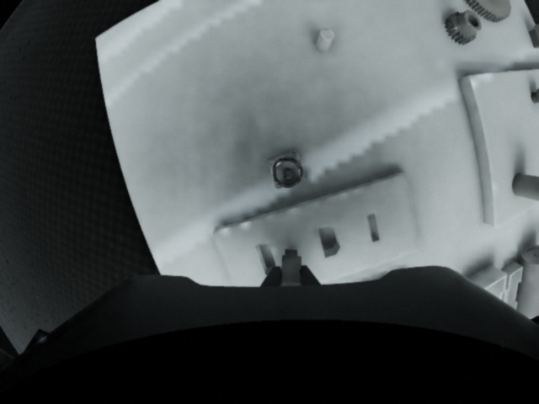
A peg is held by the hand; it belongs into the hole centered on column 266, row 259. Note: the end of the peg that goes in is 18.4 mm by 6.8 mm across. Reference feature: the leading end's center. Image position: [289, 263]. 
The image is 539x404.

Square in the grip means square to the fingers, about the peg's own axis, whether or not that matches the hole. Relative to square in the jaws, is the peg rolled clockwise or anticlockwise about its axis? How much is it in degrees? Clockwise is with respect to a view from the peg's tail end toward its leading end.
clockwise, 6°
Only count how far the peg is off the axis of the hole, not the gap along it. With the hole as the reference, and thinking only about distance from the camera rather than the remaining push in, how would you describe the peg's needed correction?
Closer to the camera
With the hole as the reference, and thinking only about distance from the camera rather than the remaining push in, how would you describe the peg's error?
Further from the camera than the target
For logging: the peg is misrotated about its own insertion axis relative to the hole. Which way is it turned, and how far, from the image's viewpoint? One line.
clockwise 21 degrees
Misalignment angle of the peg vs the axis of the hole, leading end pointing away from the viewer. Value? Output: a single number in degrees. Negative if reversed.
-7
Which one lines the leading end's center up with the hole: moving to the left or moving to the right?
left
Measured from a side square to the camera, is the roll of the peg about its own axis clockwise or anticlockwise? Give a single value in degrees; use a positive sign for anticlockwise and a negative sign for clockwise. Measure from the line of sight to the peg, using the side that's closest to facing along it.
-7
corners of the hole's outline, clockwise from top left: [255, 245], [268, 242], [278, 272], [265, 275]
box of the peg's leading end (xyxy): [282, 249, 297, 277]
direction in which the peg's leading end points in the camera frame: [0.05, -0.30, 0.95]
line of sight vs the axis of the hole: 23°
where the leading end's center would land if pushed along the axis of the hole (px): [289, 262]
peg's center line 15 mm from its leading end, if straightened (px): [290, 275]
